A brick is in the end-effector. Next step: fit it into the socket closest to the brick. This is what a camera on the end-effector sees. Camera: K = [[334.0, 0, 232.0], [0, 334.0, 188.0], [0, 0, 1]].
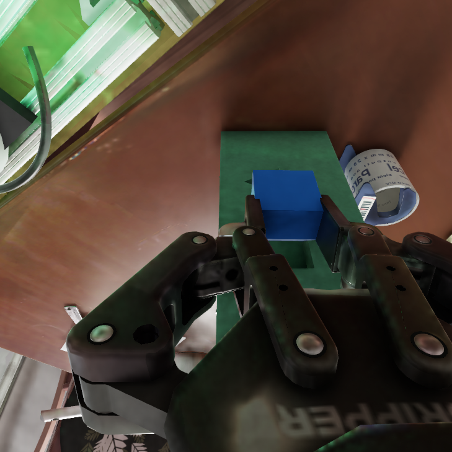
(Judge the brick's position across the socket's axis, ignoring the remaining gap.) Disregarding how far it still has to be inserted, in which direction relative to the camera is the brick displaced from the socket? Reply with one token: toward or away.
toward

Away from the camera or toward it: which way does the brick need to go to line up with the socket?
away

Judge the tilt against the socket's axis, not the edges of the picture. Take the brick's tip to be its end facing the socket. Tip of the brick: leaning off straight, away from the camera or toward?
Toward
